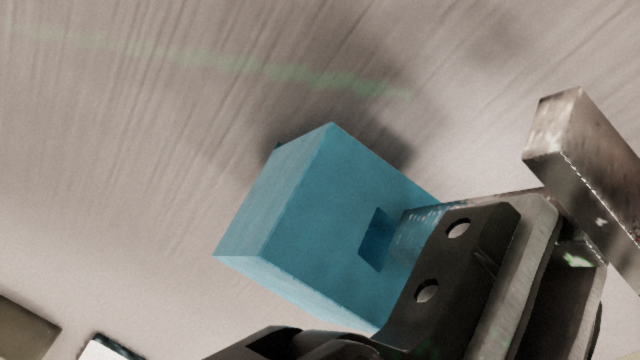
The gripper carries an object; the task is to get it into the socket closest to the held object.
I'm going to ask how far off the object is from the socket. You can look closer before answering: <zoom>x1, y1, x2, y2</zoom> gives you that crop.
<zoom>330, 180, 460, 310</zoom>
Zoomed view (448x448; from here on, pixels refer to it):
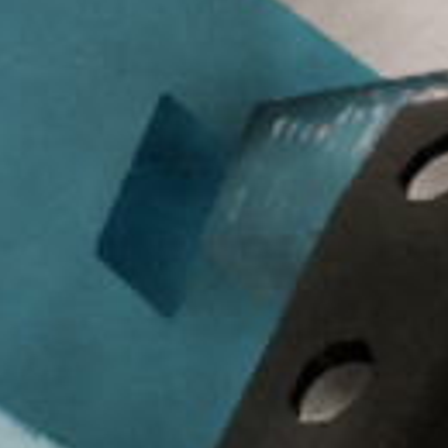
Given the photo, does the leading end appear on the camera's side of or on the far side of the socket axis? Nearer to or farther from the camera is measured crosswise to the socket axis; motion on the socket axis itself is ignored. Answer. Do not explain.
Far side
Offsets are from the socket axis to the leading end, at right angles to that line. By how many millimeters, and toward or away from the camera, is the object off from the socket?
5.1 mm away from the camera.
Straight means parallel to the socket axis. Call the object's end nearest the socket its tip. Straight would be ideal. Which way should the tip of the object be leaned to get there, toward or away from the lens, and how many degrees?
Away from the lens, 4°
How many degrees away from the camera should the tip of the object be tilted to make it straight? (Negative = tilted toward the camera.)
4°
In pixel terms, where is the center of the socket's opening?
(167, 205)
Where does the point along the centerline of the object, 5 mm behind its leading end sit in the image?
(295, 200)
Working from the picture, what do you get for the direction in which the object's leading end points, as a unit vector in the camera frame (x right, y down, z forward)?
[-0.50, 0.14, 0.86]
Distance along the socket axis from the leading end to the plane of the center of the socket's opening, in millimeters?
5.1 mm
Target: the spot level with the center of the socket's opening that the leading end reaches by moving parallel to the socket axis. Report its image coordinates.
(220, 205)
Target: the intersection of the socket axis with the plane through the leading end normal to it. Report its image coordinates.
(201, 204)
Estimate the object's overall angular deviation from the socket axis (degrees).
5°
